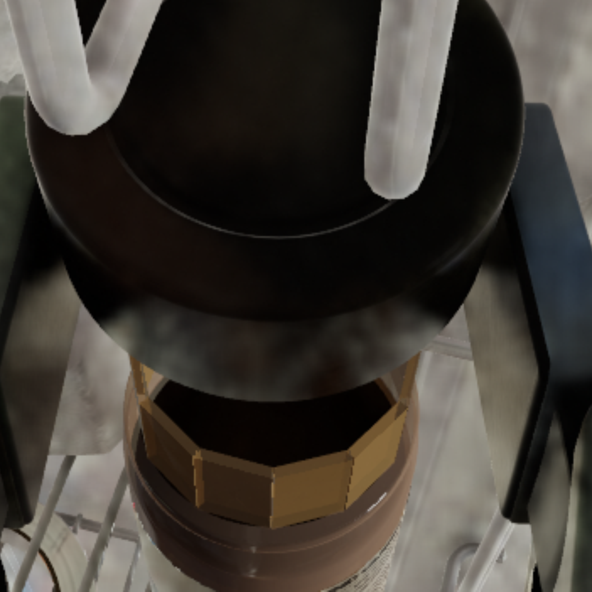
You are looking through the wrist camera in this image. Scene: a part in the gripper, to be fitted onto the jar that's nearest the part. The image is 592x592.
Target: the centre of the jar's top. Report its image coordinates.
(274, 337)
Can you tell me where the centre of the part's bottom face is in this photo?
(274, 192)
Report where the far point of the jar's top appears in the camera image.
(278, 219)
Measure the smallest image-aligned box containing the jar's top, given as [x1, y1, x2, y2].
[128, 220, 421, 474]
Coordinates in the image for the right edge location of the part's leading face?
(492, 200)
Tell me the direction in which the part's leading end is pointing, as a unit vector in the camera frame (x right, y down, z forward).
[-0.04, 0.51, 0.86]
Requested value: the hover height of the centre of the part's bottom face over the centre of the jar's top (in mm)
36.6
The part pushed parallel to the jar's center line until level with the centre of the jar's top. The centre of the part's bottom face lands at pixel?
(269, 369)
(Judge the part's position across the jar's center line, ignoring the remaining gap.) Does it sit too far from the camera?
No.
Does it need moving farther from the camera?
Yes.
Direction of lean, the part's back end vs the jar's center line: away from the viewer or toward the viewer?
Toward
